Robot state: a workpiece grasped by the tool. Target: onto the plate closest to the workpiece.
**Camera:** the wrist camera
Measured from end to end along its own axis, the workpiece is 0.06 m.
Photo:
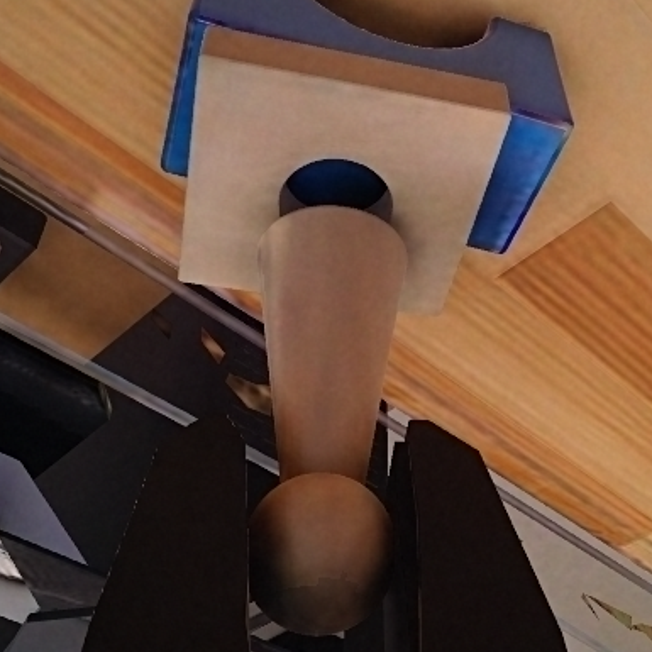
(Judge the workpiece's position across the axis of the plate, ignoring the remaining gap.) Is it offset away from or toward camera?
Away
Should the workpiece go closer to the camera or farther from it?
Closer
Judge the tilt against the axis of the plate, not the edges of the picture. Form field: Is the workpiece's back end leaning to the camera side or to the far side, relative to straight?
The back end leans 8° to the far side.
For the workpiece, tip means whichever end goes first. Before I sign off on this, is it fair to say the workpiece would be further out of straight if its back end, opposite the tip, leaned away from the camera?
Yes
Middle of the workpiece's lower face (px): (332, 255)
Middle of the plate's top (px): (333, 205)
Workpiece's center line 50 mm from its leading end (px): (319, 551)
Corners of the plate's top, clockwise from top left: (196, 54), (515, 115), (440, 321), (176, 283)
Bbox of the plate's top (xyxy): [176, 54, 515, 321]
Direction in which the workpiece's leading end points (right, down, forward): [-0.02, -0.80, 0.60]
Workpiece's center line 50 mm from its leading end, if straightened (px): (321, 526)
